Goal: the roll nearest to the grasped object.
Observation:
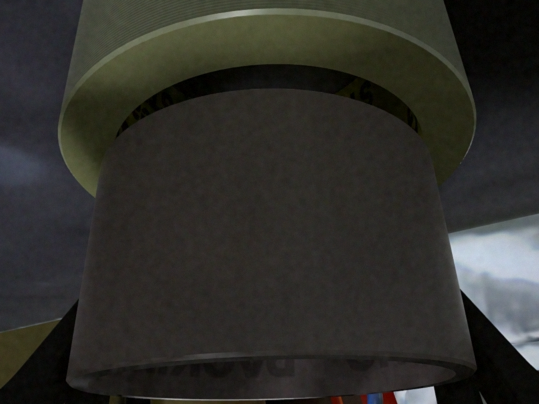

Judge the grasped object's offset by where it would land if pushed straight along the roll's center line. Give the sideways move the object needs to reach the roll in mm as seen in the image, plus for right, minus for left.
+0.8 mm
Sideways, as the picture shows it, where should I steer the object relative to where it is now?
Further right
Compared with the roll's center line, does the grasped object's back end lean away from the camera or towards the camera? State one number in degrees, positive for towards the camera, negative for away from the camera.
0
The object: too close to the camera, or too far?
Too far
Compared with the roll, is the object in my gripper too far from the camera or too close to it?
It's too far from the camera.
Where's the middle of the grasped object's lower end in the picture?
x=267, y=193
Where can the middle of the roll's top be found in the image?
x=269, y=171
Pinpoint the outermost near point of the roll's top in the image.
x=262, y=10
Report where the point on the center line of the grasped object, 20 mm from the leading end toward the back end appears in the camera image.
x=268, y=264
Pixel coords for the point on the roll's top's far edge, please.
x=272, y=244
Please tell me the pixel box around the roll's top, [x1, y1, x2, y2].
[57, 13, 477, 244]
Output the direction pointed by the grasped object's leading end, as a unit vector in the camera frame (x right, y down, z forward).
[-0.03, -0.89, 0.45]
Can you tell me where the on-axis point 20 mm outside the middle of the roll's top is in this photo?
x=272, y=243
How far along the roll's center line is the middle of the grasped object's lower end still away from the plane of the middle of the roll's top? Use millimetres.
2.7 mm
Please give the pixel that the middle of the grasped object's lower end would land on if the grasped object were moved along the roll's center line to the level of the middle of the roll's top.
x=266, y=184
